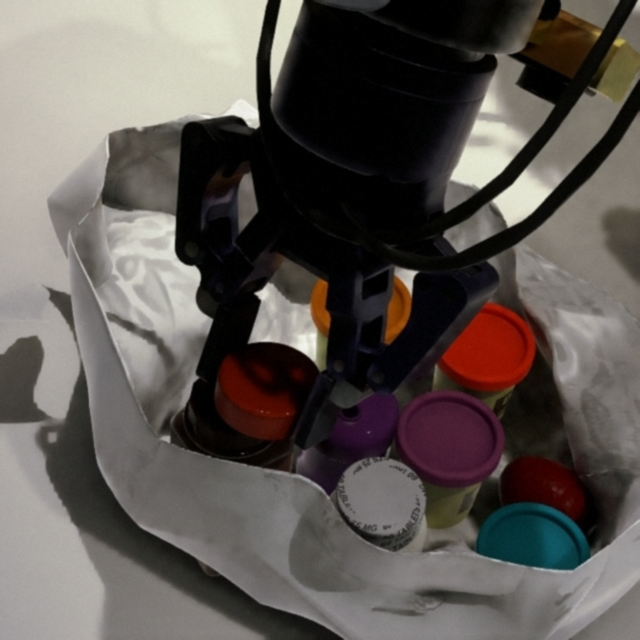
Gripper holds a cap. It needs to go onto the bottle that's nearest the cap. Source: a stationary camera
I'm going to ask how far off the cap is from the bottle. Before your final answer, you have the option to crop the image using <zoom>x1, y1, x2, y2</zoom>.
<zoom>120, 260, 390, 530</zoom>
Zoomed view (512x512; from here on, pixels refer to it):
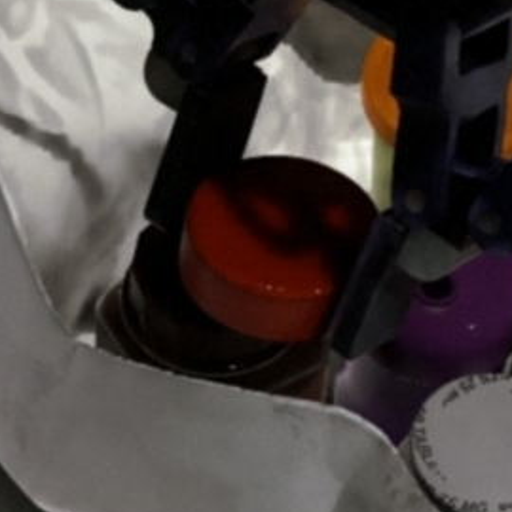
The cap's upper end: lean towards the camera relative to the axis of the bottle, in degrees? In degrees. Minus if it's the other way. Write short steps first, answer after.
Lower end at (278, 267)
10 mm back along its center line: (283, 235)
If it were straight, that would be at (281, 240)
The difference has a component of 5.5 px farther from the camera
At about 3.69 px/mm, that's 5.5 / 3.69 = 1.5 mm
Its upper end leans asin(1.5 / 10) = 9° that way, so its lower end points closer to the camera
Answer: -9
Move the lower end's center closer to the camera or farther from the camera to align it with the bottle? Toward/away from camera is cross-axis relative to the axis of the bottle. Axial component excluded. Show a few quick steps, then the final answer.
Lower end at (278, 267), bottle at (216, 263)
Gap along the axis ≈ 7.1 mm
Pushed straight on, it lands at (276, 286)
Its miss has a component of 18.5 px closer to the camera
Scale that way ≈ 3.64 px/mm
Offset = 18.5 / 3.64 = 5.1 mm
Answer: Farther
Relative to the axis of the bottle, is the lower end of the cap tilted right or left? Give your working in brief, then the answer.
Lower end at (278, 267)
10 mm back along its center line: (283, 235)
If it were straight, that would be at (281, 240)
The difference has a component of 2.5 px right
At about 4.61 px/mm, that's 2.5 / 4.61 = 0.5 mm
Its upper end leans asin(0.5 / 10) = 3° that way, so its lower end points left
Answer: Left
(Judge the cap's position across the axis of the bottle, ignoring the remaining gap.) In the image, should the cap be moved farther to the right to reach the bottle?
No
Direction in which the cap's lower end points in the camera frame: [-0.14, 0.74, 0.66]
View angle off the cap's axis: 45 degrees
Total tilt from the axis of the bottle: 9 degrees
